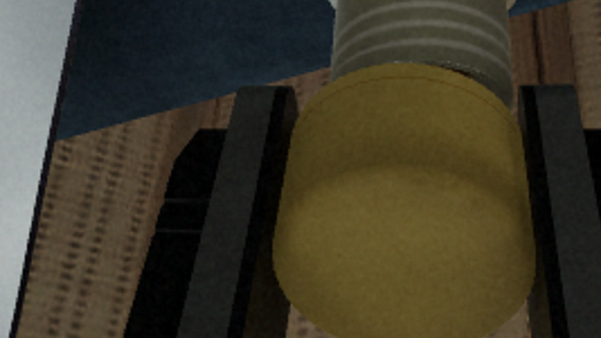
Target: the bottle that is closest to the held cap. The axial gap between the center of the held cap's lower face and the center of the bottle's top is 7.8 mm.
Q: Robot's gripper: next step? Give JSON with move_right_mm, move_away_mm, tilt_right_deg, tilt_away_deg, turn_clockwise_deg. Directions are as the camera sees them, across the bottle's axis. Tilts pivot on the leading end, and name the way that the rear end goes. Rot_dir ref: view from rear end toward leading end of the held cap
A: {"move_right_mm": 1.8, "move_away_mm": 1.8, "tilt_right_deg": 1, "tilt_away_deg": 19, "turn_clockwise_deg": 0}
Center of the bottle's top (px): (421, 108)
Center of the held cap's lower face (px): (407, 154)
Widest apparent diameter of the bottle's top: 186 px
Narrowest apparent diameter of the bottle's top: 94 px
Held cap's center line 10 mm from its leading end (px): (405, 213)
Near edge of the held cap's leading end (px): (408, 60)
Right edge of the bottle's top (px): (515, 110)
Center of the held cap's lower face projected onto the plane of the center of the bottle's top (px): (408, 101)
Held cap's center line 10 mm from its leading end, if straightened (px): (405, 229)
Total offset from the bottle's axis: 2.6 mm
